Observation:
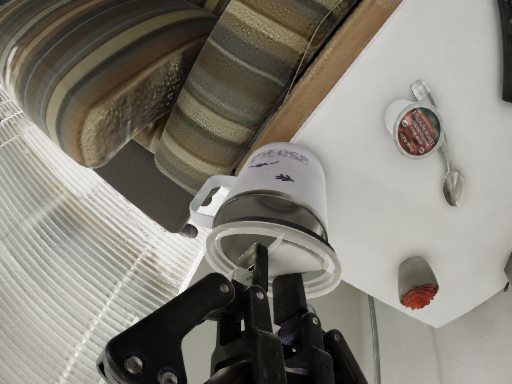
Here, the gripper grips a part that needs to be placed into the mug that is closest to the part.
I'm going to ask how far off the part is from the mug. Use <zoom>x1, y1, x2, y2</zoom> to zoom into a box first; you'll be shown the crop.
<zoom>190, 130, 410, 350</zoom>
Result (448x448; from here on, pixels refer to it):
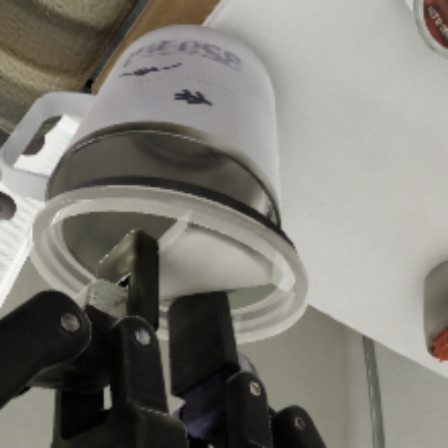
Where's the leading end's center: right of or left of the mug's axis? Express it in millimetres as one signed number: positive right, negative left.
5.9
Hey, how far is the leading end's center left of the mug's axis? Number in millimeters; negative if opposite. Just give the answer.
-5.9
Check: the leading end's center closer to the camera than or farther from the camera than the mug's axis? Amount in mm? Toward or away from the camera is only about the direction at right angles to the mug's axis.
Closer, 7.8 mm
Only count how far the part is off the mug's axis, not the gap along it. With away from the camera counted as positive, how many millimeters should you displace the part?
7.8 mm
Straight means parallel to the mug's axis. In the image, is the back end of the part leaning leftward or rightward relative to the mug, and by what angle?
Leftward, 2°
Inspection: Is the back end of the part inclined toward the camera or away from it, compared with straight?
The back end is inclined 10° away from the camera.
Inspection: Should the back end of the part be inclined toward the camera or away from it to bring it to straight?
The back end should be inclined 10° toward the camera.
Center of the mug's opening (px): [158, 231]
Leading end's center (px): [169, 260]
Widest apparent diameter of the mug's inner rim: 232 px
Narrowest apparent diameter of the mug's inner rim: 160 px
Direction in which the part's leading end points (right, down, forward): [0.27, -0.67, 0.69]
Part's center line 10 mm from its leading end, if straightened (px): [163, 284]
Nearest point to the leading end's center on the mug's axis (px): [148, 270]
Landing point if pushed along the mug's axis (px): [178, 221]
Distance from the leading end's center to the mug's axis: 9.8 mm
